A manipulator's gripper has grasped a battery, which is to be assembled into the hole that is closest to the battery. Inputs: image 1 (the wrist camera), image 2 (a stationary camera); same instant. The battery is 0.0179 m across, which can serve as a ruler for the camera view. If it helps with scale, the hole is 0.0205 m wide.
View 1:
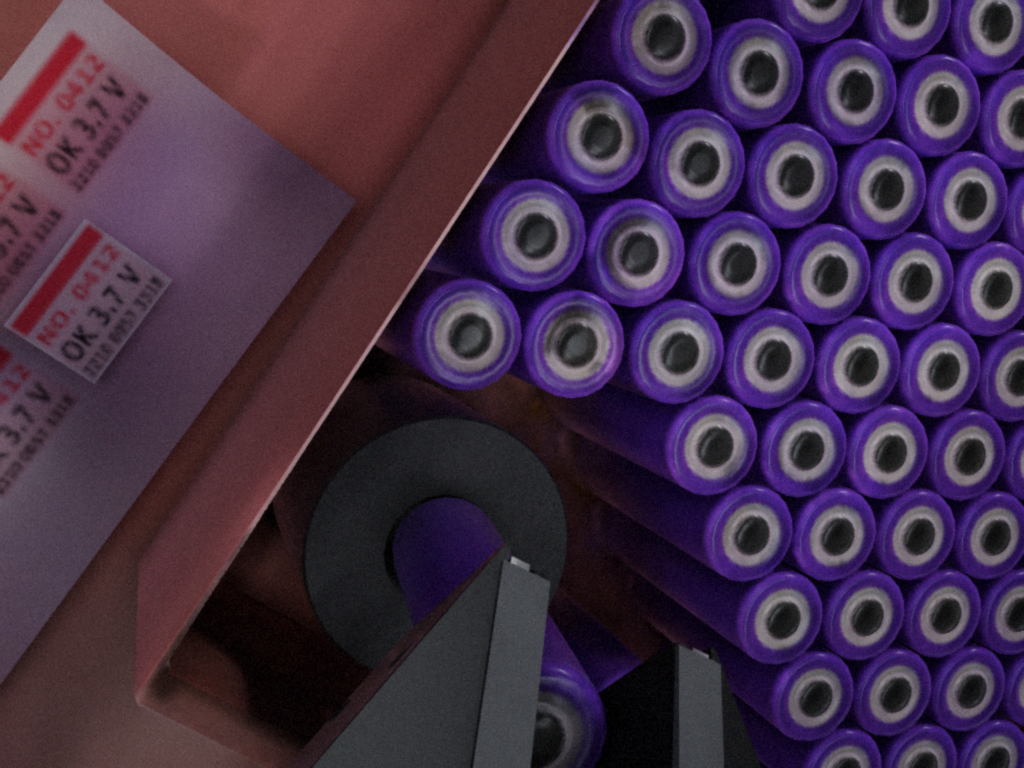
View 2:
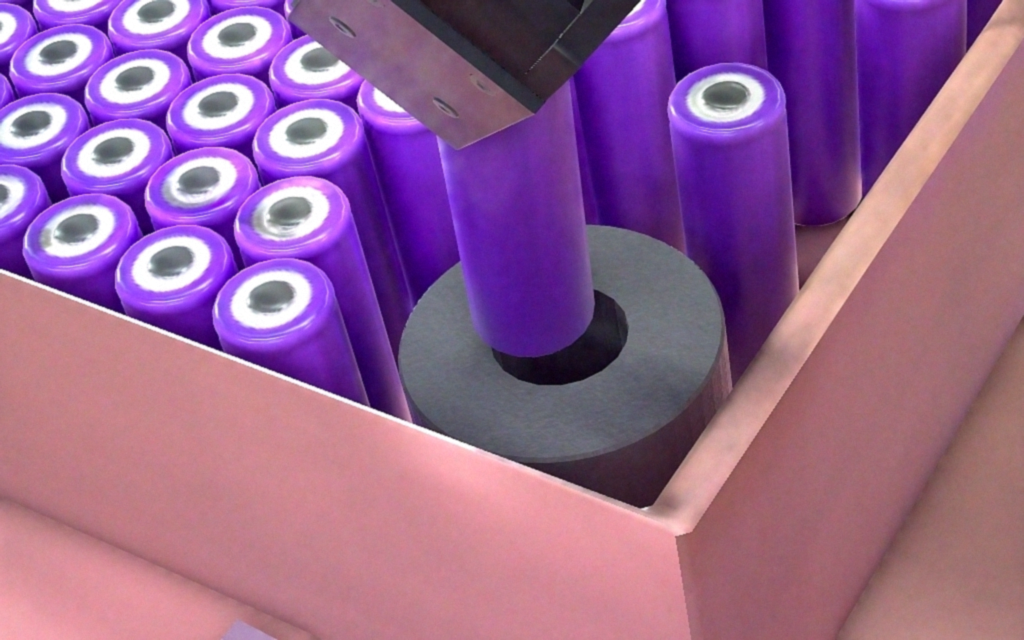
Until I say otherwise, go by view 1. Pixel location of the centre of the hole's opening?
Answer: x=441, y=551
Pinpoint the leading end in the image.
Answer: x=444, y=545
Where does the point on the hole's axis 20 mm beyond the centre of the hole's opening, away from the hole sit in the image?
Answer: x=472, y=588
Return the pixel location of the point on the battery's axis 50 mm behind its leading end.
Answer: x=506, y=681
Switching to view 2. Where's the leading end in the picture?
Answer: x=533, y=312
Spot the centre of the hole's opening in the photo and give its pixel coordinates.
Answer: x=559, y=334
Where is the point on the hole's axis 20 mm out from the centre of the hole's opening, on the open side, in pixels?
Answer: x=539, y=235
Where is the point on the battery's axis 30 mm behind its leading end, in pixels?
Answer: x=511, y=169
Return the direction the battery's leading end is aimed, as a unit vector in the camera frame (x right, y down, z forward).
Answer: [0.11, 0.63, 0.77]
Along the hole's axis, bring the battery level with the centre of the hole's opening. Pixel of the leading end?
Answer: x=539, y=342
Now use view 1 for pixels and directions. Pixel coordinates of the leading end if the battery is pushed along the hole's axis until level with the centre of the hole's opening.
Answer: x=434, y=535
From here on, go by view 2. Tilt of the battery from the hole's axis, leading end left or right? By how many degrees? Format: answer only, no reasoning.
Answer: left, 2.1 degrees
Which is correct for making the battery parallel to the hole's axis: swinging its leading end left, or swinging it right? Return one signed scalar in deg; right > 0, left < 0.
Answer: 2.1
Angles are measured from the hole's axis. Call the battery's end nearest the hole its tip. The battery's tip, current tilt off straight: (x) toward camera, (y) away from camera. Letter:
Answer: y
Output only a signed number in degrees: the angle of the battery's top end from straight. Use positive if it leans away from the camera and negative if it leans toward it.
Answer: -5.9
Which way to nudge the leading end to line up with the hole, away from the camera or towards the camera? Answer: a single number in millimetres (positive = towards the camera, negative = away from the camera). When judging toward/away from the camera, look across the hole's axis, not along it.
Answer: -1
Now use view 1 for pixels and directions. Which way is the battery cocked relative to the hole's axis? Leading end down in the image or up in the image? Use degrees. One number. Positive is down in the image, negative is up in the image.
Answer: -2.5
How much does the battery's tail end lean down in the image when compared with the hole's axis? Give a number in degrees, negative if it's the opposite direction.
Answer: 2.5
